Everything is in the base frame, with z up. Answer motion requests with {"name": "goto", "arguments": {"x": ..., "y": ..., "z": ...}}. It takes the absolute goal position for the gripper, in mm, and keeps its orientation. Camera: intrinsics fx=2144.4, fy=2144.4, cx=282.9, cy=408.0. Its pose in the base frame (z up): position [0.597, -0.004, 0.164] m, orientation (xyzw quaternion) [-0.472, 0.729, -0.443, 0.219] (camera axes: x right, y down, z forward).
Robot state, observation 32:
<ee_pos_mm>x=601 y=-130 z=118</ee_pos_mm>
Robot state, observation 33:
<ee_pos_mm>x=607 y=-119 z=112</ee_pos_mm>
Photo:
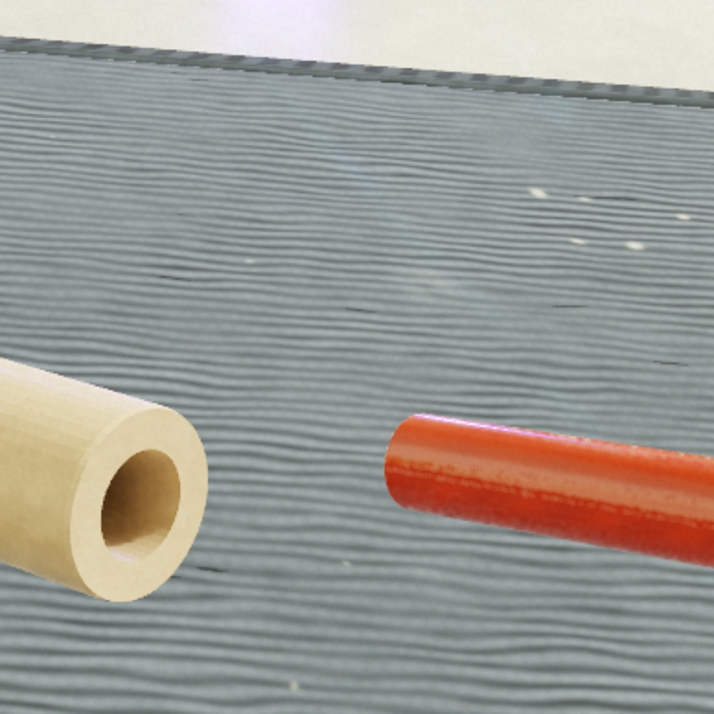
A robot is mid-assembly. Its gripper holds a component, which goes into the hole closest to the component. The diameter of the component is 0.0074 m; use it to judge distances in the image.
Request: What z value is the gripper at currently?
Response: 112

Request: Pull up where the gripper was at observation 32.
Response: x=601 y=-130 z=118
